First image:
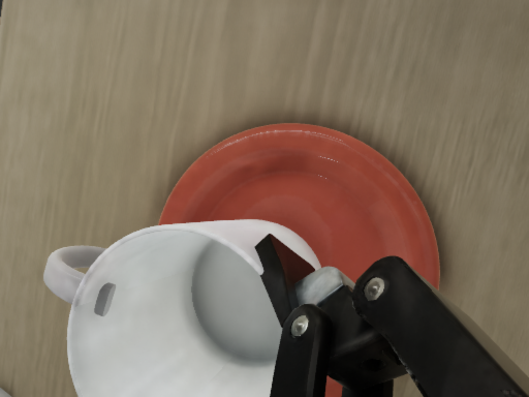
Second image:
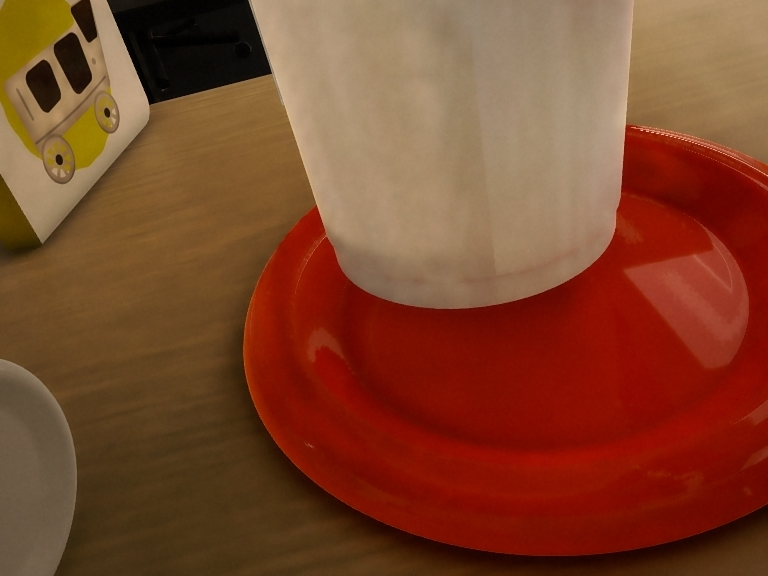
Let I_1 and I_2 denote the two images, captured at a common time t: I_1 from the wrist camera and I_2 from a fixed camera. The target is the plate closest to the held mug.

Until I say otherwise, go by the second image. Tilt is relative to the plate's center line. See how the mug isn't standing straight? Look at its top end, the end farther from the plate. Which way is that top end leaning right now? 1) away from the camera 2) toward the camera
1
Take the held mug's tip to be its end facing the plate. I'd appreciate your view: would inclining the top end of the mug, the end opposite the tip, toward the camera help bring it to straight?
Yes
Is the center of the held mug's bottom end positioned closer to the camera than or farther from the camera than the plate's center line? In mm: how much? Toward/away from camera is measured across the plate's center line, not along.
7 mm farther
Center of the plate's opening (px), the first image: (285, 271)
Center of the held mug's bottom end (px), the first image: (257, 289)
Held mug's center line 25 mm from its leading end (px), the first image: (240, 302)
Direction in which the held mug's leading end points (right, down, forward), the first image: [0.27, -0.03, 0.96]
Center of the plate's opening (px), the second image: (530, 259)
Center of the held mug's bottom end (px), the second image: (471, 227)
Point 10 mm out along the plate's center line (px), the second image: (527, 223)
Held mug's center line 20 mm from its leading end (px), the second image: (461, 148)
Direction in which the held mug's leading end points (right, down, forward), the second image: [0.18, 0.81, 0.56]
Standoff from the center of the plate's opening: 5 mm
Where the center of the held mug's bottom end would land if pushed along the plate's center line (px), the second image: (473, 245)
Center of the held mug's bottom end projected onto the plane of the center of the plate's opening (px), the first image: (260, 286)
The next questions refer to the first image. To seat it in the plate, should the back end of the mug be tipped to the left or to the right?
right
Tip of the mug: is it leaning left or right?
Right.
